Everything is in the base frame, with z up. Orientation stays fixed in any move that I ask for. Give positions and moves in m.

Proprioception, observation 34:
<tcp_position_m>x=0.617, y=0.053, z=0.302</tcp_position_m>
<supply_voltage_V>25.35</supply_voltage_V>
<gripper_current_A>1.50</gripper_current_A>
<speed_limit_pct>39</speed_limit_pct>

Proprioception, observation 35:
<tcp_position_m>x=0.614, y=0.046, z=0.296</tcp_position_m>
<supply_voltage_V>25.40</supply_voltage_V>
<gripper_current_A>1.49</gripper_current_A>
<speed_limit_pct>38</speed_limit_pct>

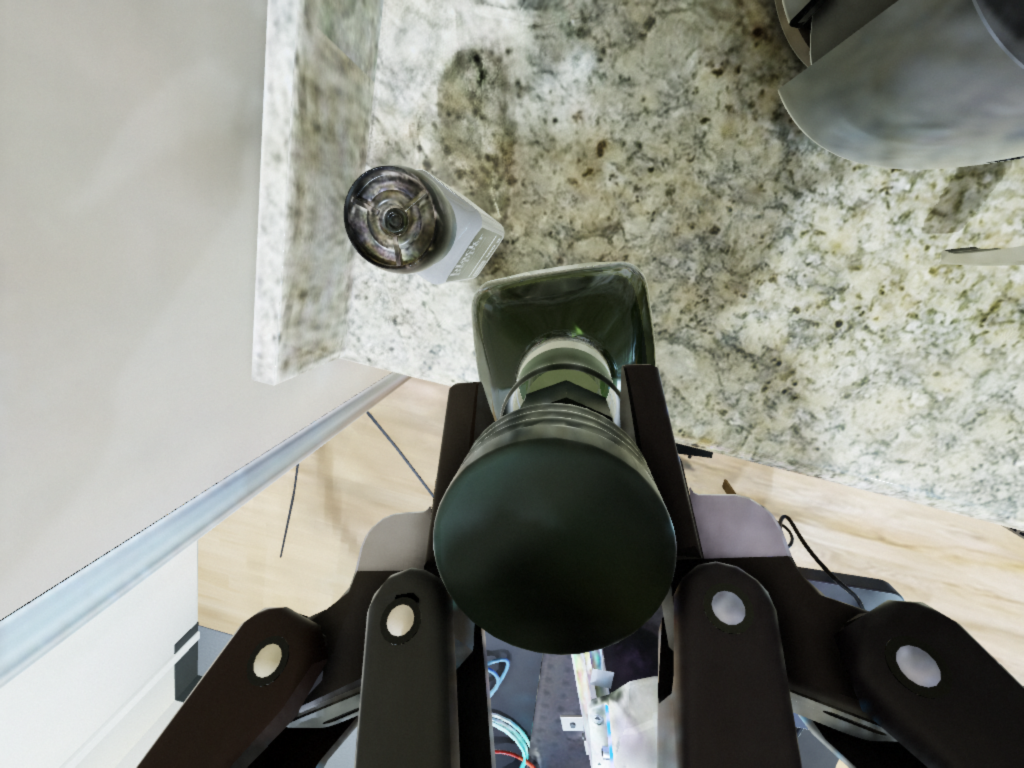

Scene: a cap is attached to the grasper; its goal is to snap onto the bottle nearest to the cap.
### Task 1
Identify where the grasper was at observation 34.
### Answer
x=0.617, y=0.053, z=0.302

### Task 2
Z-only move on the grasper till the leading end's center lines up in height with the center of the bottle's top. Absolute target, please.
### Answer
x=0.614, y=0.046, z=0.276

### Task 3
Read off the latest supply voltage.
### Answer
25.40 V

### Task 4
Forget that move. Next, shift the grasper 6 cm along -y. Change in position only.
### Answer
x=0.000, y=-0.060, z=0.000
